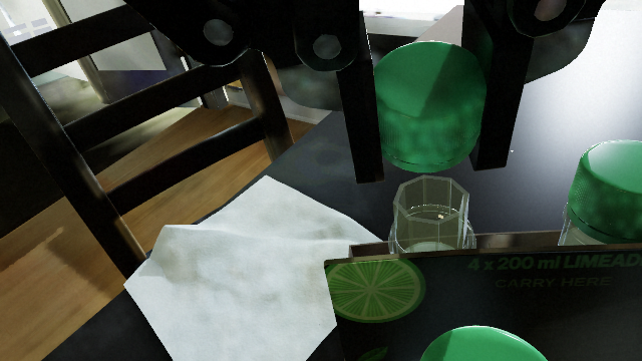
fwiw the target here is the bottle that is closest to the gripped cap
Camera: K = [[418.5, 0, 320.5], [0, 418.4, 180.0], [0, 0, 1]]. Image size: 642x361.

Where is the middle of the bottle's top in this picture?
(430, 197)
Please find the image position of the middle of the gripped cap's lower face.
(424, 131)
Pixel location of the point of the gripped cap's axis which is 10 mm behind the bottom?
(425, 104)
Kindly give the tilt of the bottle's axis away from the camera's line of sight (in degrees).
48
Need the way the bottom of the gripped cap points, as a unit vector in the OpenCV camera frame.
[0.18, 0.54, 0.82]
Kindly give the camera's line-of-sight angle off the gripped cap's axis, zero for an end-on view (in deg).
39
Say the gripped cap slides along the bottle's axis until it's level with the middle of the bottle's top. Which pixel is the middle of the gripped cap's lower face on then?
(425, 194)
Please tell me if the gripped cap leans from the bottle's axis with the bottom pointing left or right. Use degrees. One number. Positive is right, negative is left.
-2
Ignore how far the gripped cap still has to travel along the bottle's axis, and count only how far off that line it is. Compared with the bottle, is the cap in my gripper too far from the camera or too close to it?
It's too far from the camera.
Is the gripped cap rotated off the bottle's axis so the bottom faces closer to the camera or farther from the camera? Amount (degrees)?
17 deg farther
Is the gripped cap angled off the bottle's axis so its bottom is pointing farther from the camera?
Yes
